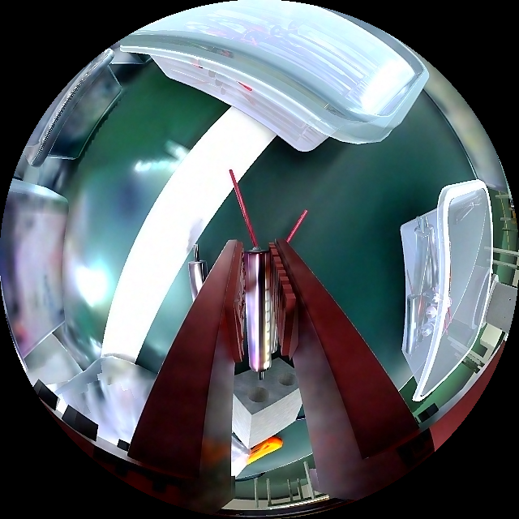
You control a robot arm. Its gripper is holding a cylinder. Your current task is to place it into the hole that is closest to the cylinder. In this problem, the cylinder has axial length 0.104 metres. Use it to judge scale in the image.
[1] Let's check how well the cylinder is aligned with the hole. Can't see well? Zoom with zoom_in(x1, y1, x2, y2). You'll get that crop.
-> zoom_in(200, 320, 310, 430)
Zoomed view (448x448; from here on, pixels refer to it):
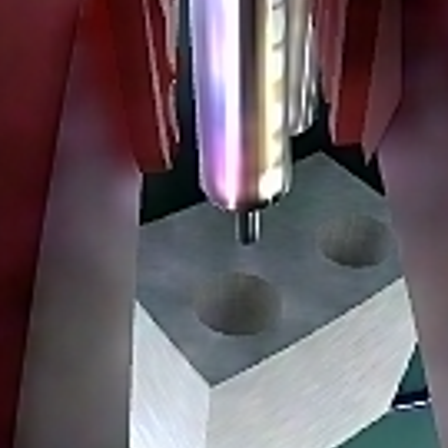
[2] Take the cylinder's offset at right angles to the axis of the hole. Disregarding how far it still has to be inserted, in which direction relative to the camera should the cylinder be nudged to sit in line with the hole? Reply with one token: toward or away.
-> toward
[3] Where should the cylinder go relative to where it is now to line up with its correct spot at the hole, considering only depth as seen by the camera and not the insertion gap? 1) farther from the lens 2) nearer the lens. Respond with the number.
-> 2
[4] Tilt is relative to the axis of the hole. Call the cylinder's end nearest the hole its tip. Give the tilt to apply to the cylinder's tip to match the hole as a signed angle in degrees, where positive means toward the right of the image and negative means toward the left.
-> -6°
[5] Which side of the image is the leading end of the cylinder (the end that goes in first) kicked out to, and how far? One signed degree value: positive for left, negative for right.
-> -6°
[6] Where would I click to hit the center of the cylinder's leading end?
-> (247, 239)
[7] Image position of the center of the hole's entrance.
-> (237, 303)
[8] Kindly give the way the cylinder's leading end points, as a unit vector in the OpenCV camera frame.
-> [0.03, 0.99, 0.14]
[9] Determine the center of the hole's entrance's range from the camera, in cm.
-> 11.5 cm
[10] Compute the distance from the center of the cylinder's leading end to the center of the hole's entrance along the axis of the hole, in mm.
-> 12.1 mm
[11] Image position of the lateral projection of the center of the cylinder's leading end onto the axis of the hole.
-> (243, 251)
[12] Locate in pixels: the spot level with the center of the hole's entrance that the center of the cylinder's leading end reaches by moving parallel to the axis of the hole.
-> (240, 291)
